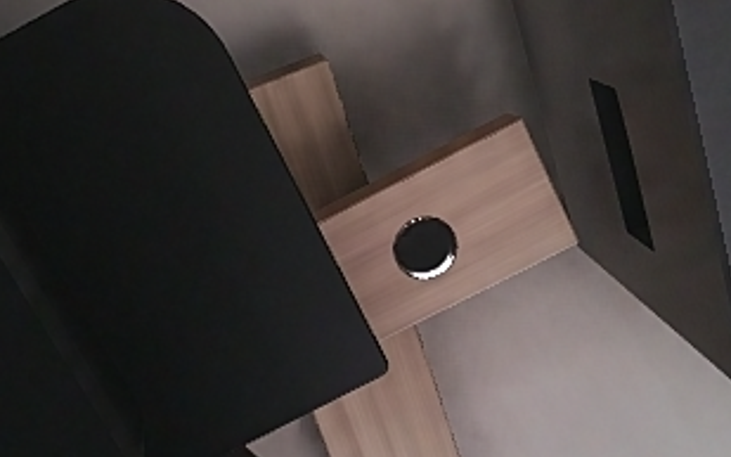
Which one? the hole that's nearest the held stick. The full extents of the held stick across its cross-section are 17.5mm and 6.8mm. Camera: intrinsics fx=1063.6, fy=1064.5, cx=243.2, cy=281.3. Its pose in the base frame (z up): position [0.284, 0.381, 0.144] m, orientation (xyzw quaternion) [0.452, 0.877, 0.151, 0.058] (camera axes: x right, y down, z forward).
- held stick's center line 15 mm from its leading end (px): (435, 231)

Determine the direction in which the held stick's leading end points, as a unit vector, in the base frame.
[-0.89, 0.45, -0.02]

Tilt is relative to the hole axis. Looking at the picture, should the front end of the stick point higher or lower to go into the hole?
lower

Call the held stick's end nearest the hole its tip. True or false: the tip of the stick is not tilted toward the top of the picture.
False
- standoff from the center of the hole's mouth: 5.6 mm
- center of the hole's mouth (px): (622, 164)

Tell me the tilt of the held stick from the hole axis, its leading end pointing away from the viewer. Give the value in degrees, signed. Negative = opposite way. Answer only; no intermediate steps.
-1.4
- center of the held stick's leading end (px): (544, 176)

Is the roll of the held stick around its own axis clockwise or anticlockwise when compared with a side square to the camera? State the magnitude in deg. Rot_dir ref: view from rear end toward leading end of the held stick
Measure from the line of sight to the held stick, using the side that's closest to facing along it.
clockwise, 15.7 deg
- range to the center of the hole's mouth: 12.7 cm

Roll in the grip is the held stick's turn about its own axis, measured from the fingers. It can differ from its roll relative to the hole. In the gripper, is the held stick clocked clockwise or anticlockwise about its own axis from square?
anticlockwise
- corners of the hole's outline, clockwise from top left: (588, 77), (616, 89), (656, 253), (627, 232)

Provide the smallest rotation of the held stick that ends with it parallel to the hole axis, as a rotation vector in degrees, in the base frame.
[1, 1, -8]

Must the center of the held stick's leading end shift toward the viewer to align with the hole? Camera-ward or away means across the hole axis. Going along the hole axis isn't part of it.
yes
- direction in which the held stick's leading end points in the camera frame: [0.89, -0.45, -0.10]
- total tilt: 7.8 deg
